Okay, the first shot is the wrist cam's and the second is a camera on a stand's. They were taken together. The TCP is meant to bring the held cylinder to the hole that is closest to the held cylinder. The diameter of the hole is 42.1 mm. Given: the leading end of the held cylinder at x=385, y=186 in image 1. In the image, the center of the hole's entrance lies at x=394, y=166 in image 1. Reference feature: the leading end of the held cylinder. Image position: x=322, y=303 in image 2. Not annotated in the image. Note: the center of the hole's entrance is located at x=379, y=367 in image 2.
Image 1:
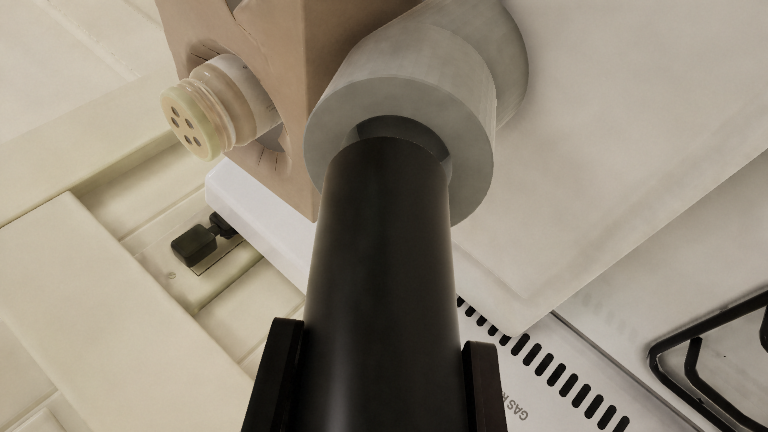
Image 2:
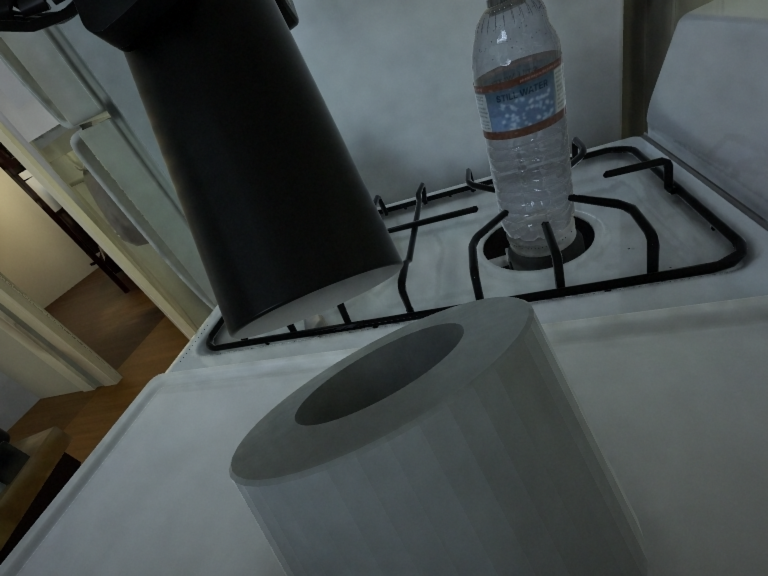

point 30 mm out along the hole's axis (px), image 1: x=378, y=219
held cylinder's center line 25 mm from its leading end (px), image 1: x=383, y=240
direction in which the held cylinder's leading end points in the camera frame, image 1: [0.03, -0.68, 0.73]
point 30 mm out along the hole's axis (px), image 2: x=317, y=250
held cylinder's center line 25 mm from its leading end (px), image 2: x=280, y=206
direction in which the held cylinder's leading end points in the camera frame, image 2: [0.41, 0.91, -0.10]
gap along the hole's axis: 19 mm
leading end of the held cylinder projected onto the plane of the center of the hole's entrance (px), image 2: x=361, y=376
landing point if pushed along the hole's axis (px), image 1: x=395, y=155

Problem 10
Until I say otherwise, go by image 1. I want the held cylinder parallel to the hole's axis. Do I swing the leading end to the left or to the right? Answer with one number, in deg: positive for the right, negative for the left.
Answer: 9

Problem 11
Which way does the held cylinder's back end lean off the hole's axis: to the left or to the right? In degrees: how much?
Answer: 9 degrees right

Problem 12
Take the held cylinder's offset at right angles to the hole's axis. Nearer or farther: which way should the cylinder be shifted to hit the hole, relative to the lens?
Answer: Farther

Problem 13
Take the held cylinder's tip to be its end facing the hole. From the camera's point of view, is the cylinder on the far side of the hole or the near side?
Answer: The near side
